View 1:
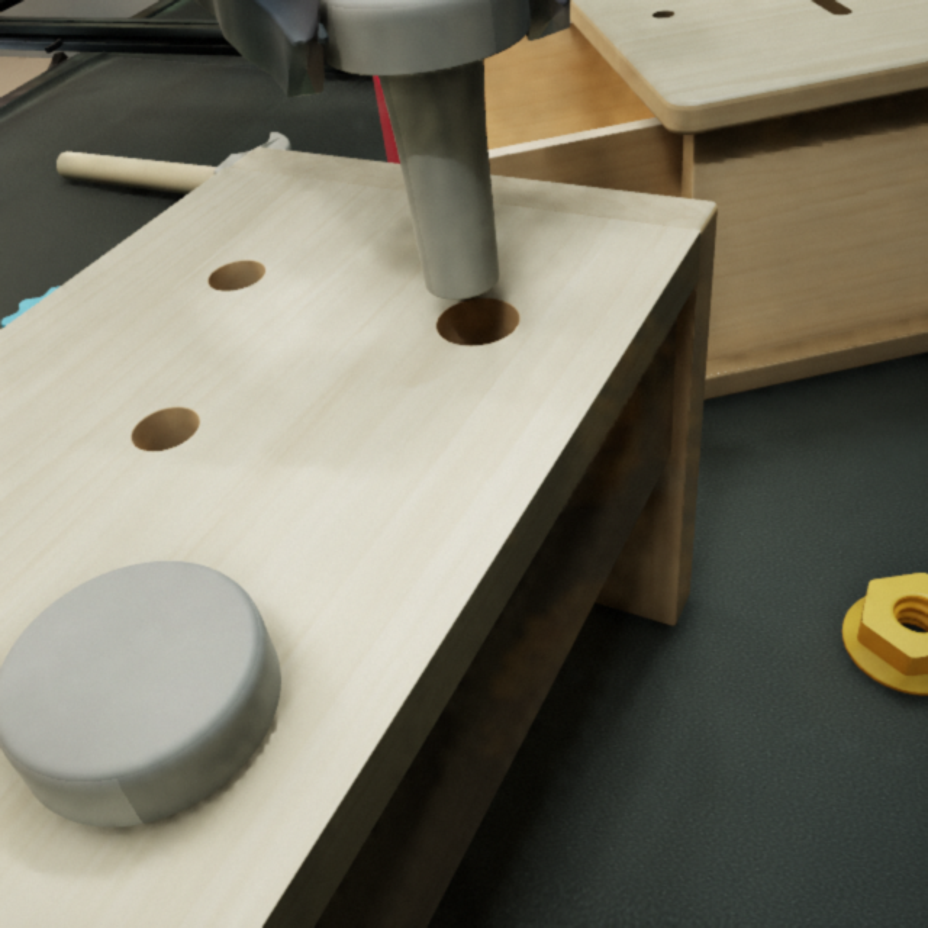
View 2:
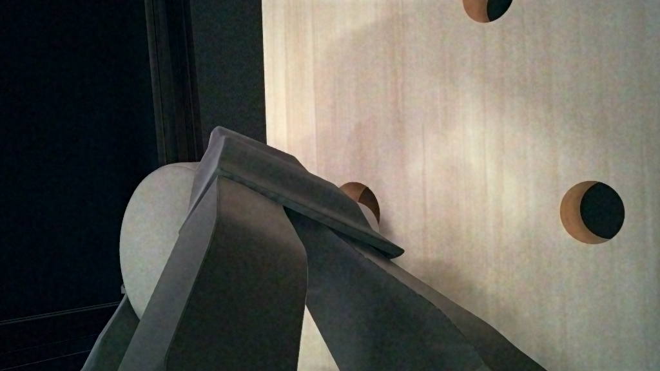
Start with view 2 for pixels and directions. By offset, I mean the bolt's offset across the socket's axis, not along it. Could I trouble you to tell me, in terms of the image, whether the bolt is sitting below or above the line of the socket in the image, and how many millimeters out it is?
Below, 4 mm
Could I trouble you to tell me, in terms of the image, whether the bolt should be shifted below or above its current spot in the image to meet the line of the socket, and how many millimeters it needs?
Above, 4 mm
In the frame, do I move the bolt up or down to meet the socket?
up
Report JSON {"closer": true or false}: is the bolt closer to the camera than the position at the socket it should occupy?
{"closer": true}
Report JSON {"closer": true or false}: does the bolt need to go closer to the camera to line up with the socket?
{"closer": false}
